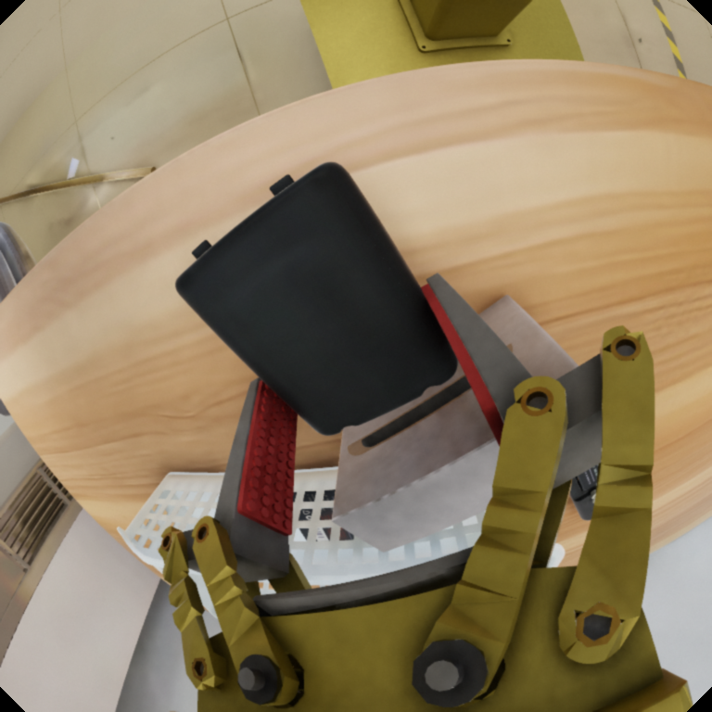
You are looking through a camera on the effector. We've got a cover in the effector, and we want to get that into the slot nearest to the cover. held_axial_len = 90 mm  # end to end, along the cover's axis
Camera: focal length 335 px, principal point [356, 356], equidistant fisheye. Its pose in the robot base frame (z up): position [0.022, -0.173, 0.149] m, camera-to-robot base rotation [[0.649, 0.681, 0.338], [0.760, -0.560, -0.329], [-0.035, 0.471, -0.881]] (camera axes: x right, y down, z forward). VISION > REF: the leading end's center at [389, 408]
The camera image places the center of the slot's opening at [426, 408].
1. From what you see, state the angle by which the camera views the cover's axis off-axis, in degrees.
48.5 degrees

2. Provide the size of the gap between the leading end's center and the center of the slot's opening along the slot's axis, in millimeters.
10 mm

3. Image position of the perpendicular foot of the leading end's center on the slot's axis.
[412, 393]

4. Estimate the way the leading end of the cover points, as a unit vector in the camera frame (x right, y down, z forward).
[0.54, 0.67, 0.51]

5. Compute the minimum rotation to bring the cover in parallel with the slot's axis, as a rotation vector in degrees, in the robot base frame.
[0, -9, 8]

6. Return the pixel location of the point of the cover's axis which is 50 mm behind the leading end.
[314, 315]

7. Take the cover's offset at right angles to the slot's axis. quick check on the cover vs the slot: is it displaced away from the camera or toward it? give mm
away from the camera, 3 mm

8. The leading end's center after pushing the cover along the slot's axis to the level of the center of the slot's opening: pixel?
[404, 422]

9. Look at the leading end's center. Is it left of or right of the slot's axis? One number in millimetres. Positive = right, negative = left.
-11

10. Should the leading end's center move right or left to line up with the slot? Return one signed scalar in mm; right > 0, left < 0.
11

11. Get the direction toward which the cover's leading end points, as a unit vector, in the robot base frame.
[0.98, -0.14, -0.15]

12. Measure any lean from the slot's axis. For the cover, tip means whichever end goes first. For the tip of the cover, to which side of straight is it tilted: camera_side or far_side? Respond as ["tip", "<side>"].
["tip", "far_side"]

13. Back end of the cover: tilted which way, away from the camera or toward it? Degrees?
Toward the camera, 11.1°

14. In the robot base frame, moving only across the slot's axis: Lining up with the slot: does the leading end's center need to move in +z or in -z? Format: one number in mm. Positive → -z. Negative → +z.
0

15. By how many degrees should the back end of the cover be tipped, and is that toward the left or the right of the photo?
4.4°, toward the left.
